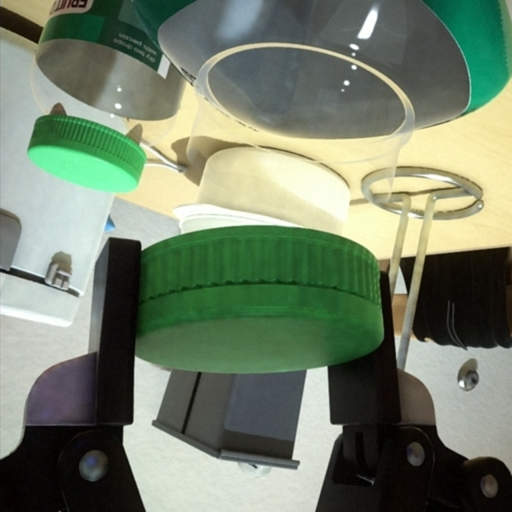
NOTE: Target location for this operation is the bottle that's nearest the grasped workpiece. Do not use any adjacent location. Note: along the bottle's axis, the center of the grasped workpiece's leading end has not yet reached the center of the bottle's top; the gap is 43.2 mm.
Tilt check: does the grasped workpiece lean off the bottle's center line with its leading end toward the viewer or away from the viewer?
Away

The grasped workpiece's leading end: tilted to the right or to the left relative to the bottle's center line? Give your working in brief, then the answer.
Leading end at (253, 278)
10 mm back along its center line: (253, 318)
If it were straight, that would be at (243, 319)
The difference has a component of 10.2 px to the right
At about 4.29 px/mm, that's 10.2 / 4.29 = 2.4 mm
Its rear end leans asin(2.4 / 10) = 14° that way, so its leading end points to the left
Final answer: Left

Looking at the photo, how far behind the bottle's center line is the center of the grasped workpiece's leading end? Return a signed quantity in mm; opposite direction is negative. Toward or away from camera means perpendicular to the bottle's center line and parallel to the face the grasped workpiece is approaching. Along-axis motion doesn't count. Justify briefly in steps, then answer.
Leading end at (253, 278), bottle at (300, 118)
Gap along the axis ≈ 43.2 mm
Pushed straight on, it lands at (291, 115)
Its miss has a component of 0.5 px toward the viewer
Scale that way ≈ 1.82 px/mm
Offset = 0.5 / 1.82 = 0.3 mm
Final answer: -0.3
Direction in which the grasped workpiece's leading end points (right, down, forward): [-0.02, -0.92, 0.38]
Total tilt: 18°
